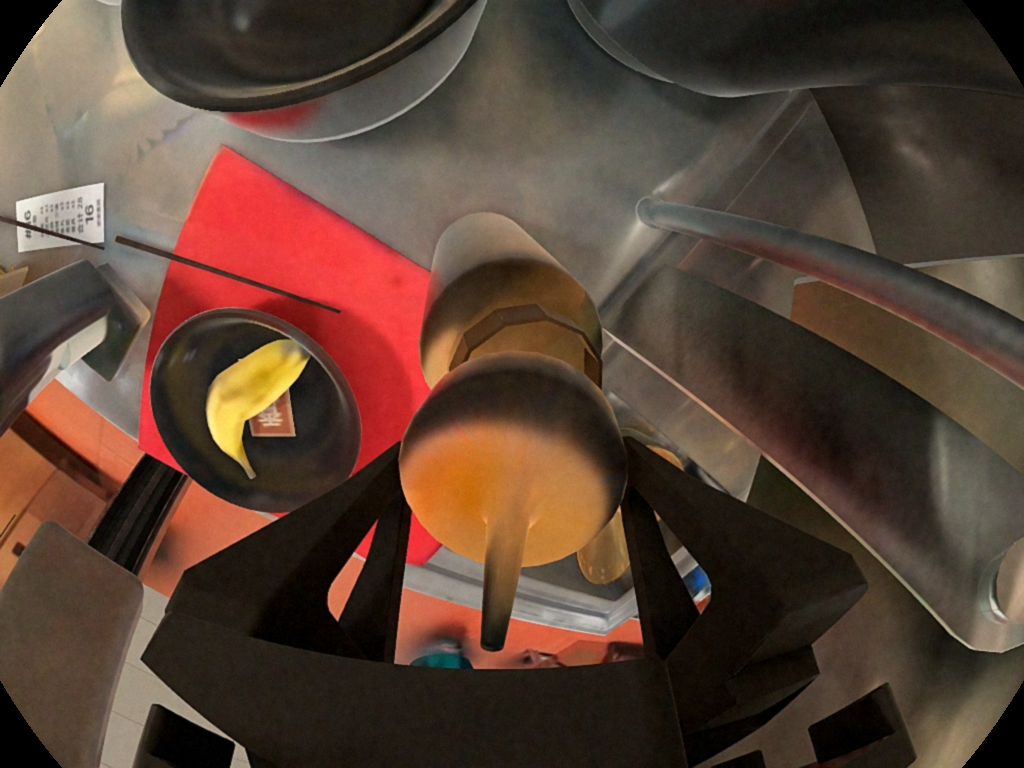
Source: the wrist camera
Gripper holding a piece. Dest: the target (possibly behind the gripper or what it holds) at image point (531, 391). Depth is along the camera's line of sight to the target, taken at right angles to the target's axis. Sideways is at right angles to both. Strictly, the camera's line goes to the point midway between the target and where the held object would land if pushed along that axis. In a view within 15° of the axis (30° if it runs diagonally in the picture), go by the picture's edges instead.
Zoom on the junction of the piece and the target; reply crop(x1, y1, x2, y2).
crop(300, 200, 820, 720)
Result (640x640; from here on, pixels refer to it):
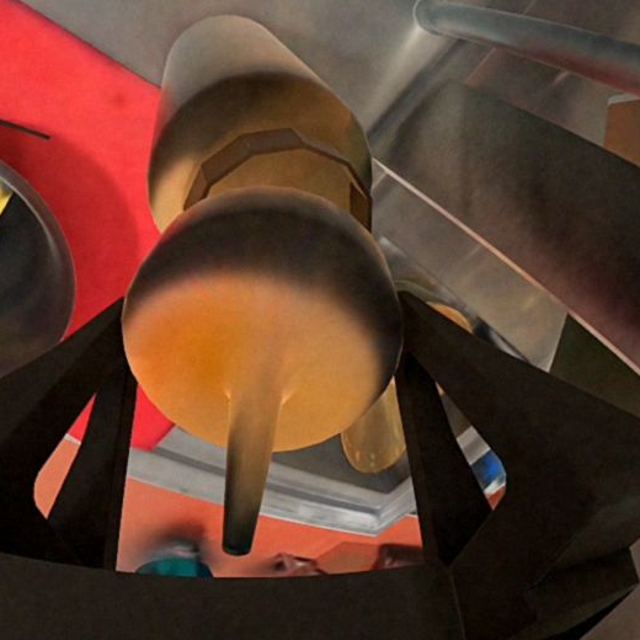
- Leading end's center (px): (267, 310)
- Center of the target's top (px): (284, 235)
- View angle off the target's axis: 33°
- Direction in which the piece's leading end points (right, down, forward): [0.01, -0.33, 0.94]
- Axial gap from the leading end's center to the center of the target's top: 0.0276 m
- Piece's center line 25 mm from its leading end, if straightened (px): (294, 383)
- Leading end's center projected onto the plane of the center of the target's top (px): (245, 251)

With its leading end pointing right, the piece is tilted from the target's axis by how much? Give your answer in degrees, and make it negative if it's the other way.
+8

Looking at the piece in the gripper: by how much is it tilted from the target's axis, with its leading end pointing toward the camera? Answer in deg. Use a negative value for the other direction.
-13

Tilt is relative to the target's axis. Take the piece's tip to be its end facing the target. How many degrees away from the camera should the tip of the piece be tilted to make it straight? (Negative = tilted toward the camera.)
-13°
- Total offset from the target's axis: 0.0119 m
